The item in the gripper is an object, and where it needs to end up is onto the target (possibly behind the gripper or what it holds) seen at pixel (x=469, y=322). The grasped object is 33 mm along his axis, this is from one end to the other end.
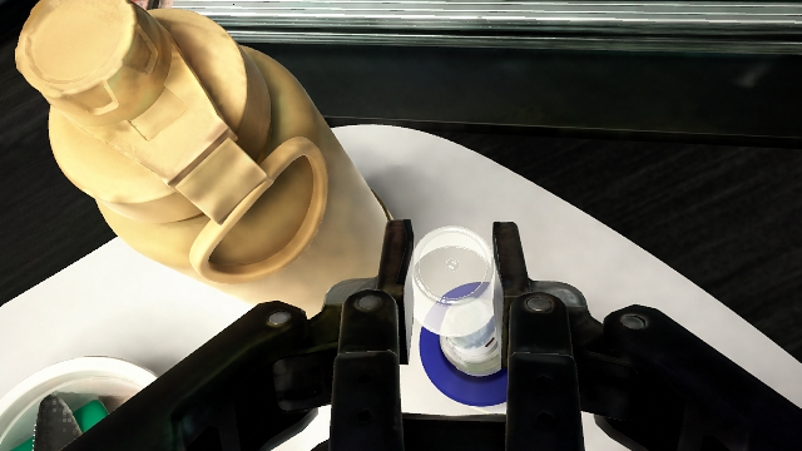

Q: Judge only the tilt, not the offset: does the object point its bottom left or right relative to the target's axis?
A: left
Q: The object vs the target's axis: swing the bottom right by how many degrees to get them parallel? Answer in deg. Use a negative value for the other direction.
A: +6
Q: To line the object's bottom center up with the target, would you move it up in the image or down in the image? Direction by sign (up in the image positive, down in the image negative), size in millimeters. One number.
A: -5.1
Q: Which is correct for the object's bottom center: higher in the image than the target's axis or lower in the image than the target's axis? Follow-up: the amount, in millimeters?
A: higher, 5.1 mm
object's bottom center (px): [452, 290]
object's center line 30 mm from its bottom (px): [452, 267]
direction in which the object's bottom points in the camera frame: [0.08, 0.29, 0.96]
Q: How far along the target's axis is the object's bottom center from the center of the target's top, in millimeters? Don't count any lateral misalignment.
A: Hard to tell when looking along the axis: roughly 17 to 41 mm. A side view would help.
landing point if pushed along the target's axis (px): [462, 307]
